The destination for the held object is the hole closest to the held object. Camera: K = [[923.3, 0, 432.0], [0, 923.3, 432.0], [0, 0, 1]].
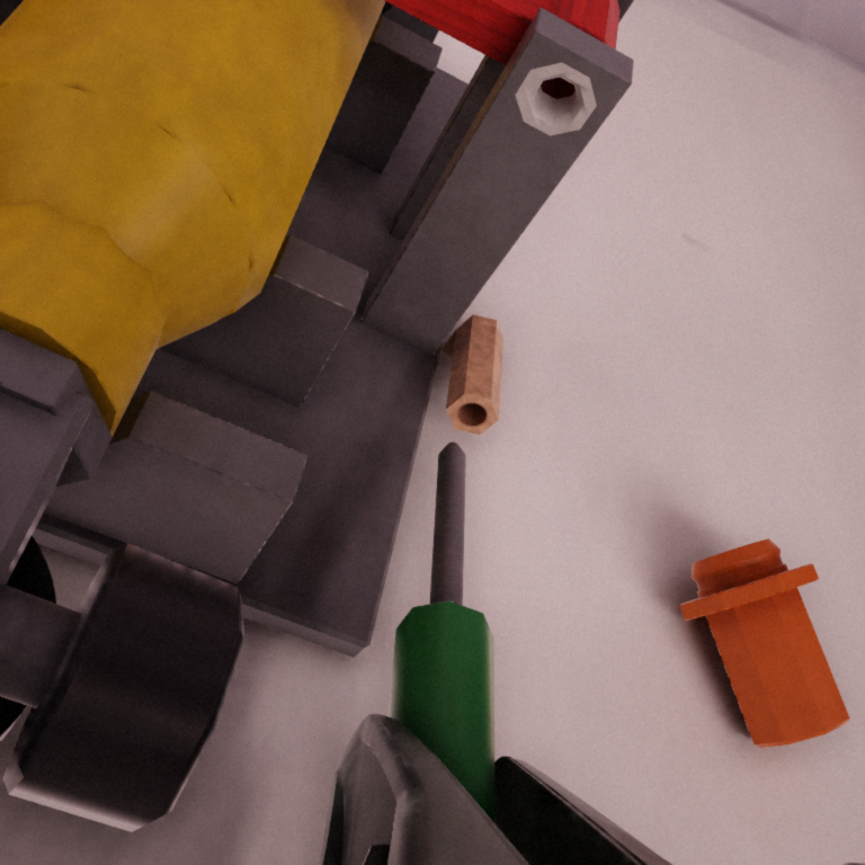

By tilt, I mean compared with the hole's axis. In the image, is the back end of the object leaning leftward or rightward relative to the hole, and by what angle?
Rightward, 3°
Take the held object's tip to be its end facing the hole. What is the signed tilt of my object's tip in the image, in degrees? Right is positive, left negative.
-3°
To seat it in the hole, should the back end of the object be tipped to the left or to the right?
left
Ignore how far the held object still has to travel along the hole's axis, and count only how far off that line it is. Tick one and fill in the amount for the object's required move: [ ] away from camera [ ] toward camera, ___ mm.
Away from camera, 2 mm
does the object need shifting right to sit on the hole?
yes
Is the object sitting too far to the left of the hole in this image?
Yes
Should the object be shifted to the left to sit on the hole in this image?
No
